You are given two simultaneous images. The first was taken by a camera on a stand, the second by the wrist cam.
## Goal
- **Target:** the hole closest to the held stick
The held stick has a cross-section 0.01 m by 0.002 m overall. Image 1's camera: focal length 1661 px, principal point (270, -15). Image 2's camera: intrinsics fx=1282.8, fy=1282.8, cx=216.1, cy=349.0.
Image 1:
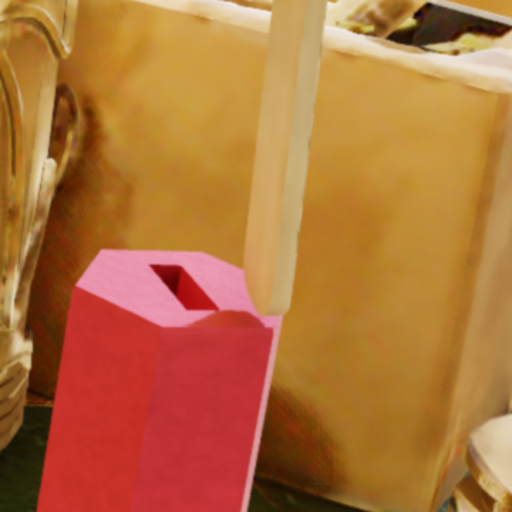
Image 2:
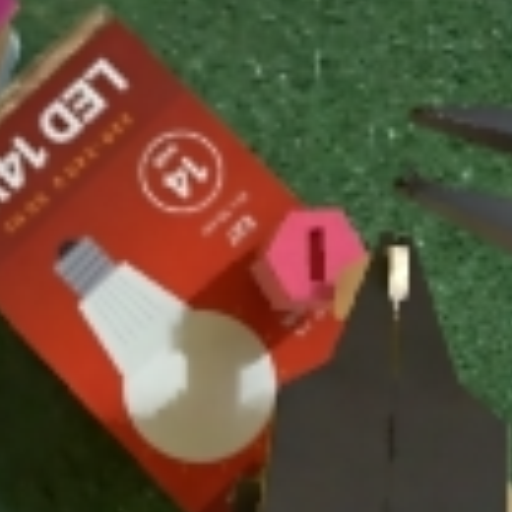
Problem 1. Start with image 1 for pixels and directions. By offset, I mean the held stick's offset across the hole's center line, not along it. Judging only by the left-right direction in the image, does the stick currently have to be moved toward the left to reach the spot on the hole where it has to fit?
Yes

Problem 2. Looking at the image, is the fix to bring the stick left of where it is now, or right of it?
The fix is to bring it left.

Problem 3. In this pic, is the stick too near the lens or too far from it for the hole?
Too near

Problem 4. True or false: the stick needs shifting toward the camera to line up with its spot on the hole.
False

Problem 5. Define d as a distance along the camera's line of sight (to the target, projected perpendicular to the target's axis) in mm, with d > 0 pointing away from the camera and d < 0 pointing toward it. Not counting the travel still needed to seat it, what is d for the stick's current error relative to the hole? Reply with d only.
-5.9

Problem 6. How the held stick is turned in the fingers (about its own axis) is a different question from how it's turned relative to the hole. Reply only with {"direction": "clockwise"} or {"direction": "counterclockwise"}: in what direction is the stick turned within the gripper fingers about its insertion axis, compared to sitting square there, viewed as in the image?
{"direction": "counterclockwise"}

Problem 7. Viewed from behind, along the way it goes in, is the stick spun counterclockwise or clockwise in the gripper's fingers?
counterclockwise

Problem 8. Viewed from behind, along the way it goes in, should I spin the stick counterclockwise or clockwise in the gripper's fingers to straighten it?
clockwise

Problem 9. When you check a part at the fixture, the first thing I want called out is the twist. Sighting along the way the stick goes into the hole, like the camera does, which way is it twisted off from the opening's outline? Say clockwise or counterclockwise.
clockwise

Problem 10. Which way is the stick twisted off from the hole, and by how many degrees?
Clockwise, 7°

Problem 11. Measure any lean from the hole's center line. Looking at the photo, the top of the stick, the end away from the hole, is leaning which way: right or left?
left

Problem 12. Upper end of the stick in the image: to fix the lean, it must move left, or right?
right

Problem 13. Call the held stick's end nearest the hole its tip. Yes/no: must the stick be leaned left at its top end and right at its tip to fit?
no

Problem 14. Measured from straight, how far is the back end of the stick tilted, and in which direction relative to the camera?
5°, toward the camera
